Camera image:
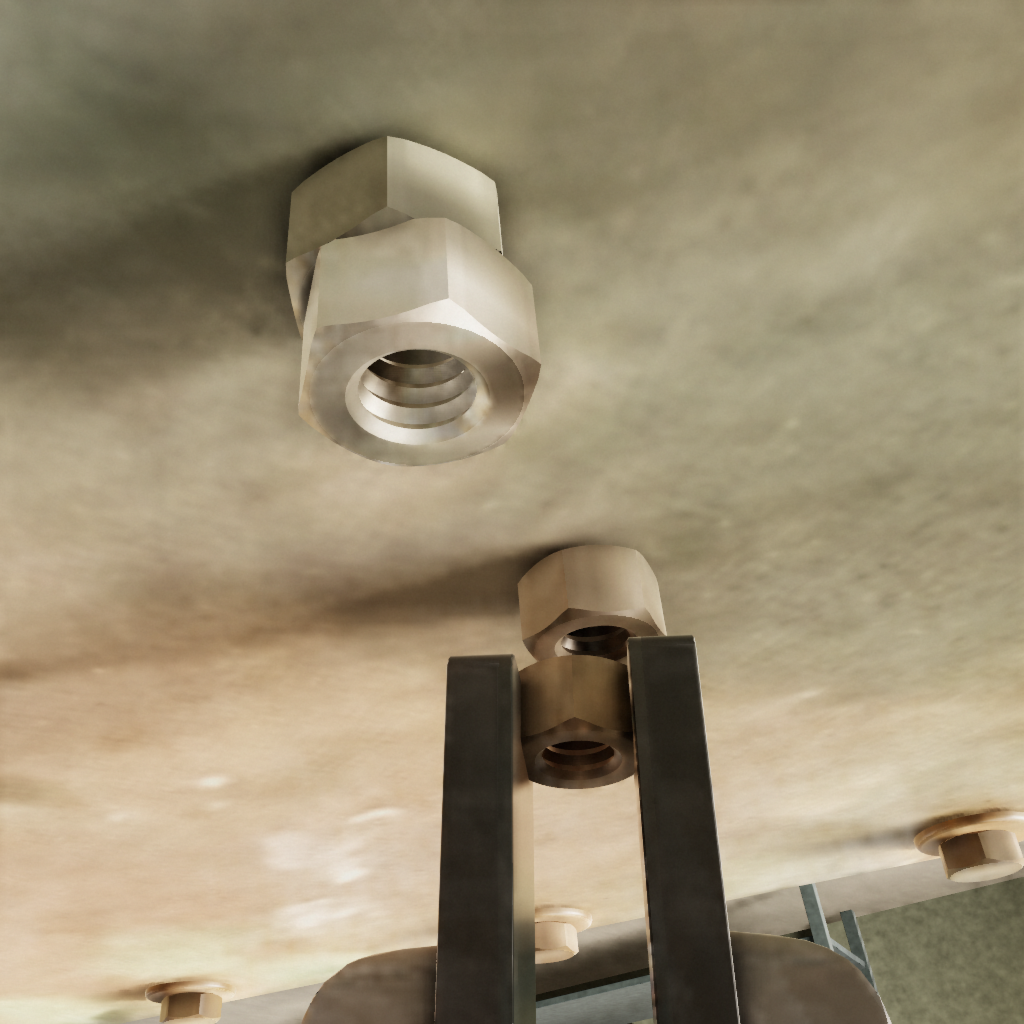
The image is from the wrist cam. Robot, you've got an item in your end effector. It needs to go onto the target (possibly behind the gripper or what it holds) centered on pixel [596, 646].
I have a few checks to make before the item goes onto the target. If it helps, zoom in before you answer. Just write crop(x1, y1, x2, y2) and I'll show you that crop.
crop(400, 580, 700, 880)
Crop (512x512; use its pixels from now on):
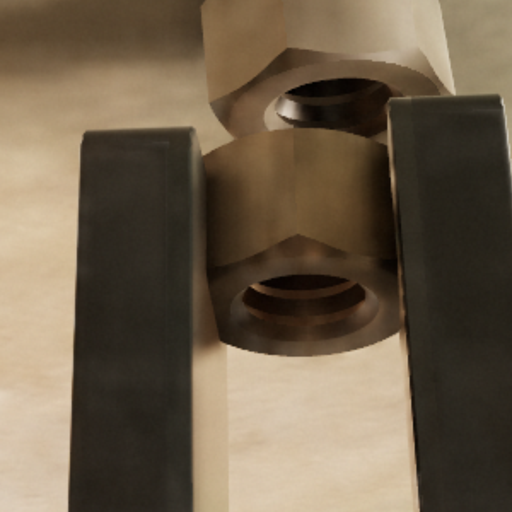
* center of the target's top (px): (334, 113)
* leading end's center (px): (298, 184)
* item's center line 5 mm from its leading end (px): (302, 253)
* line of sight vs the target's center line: 63.0°
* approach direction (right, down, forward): [-0.07, -0.82, 0.57]
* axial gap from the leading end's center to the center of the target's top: 3 mm
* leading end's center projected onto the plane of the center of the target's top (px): (293, 140)
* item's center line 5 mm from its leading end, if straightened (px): (307, 256)
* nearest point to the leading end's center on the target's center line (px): (340, 157)

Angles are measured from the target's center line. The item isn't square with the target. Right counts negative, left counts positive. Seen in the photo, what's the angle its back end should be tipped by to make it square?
-3.4°

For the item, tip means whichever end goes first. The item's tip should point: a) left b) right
a

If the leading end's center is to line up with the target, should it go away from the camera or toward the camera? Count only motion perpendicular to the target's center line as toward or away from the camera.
toward

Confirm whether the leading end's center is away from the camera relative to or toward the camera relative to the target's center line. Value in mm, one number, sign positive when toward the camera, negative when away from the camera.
-3

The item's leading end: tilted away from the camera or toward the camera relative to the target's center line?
away
